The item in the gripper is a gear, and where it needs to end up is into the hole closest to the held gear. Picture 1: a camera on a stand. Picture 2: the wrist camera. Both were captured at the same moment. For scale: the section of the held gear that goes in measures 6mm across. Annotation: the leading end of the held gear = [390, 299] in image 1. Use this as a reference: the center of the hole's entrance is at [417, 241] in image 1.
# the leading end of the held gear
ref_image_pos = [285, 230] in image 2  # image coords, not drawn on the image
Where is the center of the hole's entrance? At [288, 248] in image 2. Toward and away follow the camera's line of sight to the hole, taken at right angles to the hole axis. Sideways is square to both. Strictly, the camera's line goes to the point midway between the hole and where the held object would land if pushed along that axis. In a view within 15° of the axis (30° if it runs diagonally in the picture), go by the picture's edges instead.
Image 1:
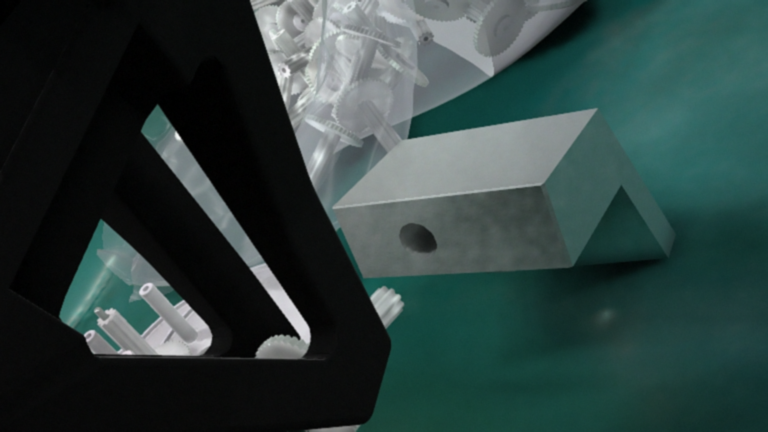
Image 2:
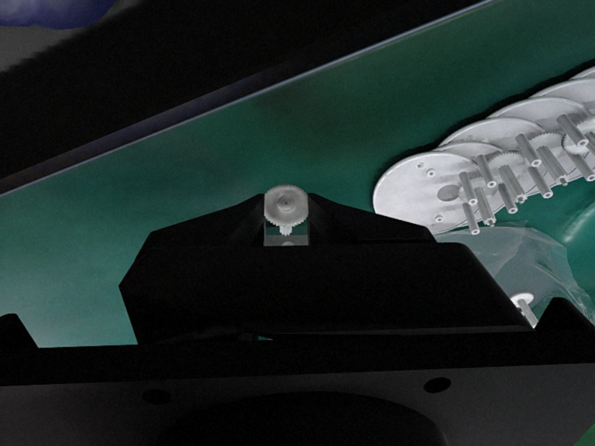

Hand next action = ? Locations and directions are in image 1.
Tilt the gear's rear end 3° to the right and 4° nearer to the camera, pivoting on its leading end. Move the gear 3 mm to the left and 2 mm nearer to the camera. Then guide it straight in.
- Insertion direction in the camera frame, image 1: [0.48, -0.51, 0.71]
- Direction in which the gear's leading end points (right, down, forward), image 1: [0.54, -0.52, 0.66]
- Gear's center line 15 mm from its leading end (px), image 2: [286, 216]
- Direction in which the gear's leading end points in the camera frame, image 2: [-0.04, 0.46, 0.89]
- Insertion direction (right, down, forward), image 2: [0.05, 0.45, 0.89]
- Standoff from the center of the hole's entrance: 14 mm
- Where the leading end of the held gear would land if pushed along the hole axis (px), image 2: [287, 242]
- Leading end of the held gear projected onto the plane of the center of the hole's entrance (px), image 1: [425, 256]
